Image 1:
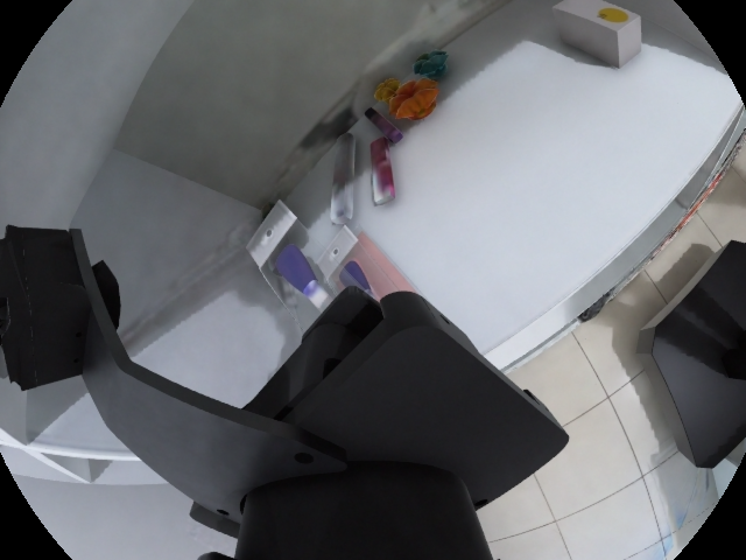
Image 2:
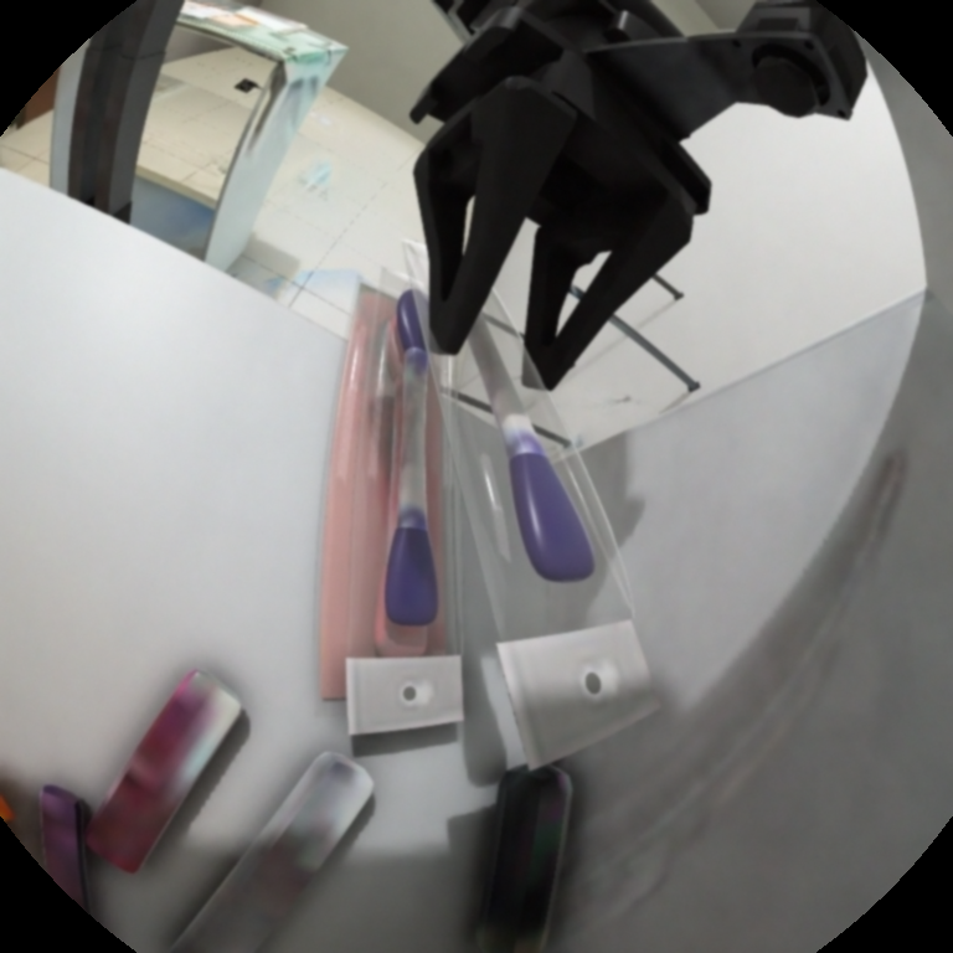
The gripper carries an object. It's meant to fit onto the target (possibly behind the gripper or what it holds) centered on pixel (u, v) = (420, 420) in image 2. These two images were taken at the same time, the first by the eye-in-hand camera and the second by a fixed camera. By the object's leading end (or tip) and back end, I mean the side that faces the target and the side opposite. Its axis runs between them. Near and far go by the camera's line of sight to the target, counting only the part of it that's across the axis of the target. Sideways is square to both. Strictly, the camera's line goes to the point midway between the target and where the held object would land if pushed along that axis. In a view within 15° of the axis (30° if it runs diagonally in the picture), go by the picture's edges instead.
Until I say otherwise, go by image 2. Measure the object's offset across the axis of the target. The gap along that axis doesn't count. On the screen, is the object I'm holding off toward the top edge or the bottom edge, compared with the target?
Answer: bottom
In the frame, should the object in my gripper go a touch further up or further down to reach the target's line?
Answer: up
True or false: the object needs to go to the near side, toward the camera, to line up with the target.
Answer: False
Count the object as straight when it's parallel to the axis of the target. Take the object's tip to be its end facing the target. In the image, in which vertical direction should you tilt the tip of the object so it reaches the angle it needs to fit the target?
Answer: Up
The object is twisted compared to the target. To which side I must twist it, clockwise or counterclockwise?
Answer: Clockwise
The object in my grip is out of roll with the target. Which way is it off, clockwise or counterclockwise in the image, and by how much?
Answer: Counterclockwise, by 2°.
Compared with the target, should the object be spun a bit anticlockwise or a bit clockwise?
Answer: clockwise
